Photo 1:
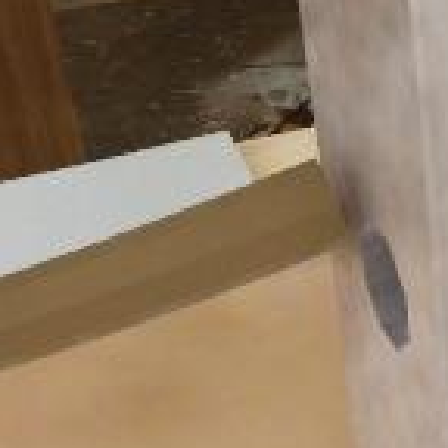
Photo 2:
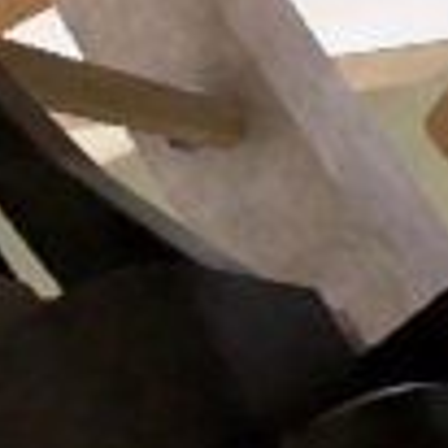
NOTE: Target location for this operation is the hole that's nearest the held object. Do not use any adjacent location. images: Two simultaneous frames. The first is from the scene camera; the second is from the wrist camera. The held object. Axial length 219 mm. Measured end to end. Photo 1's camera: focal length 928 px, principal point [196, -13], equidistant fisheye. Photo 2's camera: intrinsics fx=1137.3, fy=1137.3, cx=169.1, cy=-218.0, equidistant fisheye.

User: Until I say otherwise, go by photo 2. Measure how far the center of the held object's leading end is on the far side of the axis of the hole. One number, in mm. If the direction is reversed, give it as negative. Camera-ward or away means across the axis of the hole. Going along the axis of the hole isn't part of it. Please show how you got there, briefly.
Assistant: Photo 2: leading end at [228, 126], hole at [186, 119]
Photo 1: leading end at [333, 200], hole at [383, 286]
Let g be the gap along the axis, d the offset away from photo 2's camera, and s the offset downward in photo 2
s ≈ 2.4 mm
In photo 2 it looks -7.2 mm out along the axis: 0.54 g + 0.84 d - 0.01 s = -7.2
In photo 1 it looks 2.5 mm out along the axis: 0.97 g - 0.13 d - 0.22 s = 2.5
Solving: g = 1.8 mm, d = -9.7 mm
=> -9.7
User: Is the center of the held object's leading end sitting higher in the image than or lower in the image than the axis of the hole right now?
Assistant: lower
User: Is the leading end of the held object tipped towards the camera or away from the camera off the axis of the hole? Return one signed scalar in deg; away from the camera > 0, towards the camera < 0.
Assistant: -1
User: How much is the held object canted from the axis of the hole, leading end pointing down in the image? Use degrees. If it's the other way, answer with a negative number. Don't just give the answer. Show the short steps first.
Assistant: Leading end at [228, 126]
50 mm back along its center line: [42, 79]
If it were straight, that would be at [52, 153]
The difference has a component of 75.1 px up in the image
At about 6.89 px/mm, that's 75.1 / 6.89 = 10.9 mm
Its back end leans asin(10.9 / 50) = 13° that way, so its leading end points down in the image
=> 13
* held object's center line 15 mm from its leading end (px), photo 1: [190, 256]
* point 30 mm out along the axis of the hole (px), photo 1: [67, 363]
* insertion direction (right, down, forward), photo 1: [0.97, -0.20, 0.14]
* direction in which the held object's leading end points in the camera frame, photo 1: [0.93, -0.37, 0.01]
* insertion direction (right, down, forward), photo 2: [0.54, 0.17, 0.82]
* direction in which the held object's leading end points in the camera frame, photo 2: [0.58, 0.37, 0.73]
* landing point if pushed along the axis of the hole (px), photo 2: [233, 125]
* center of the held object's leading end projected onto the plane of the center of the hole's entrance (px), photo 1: [351, 195]
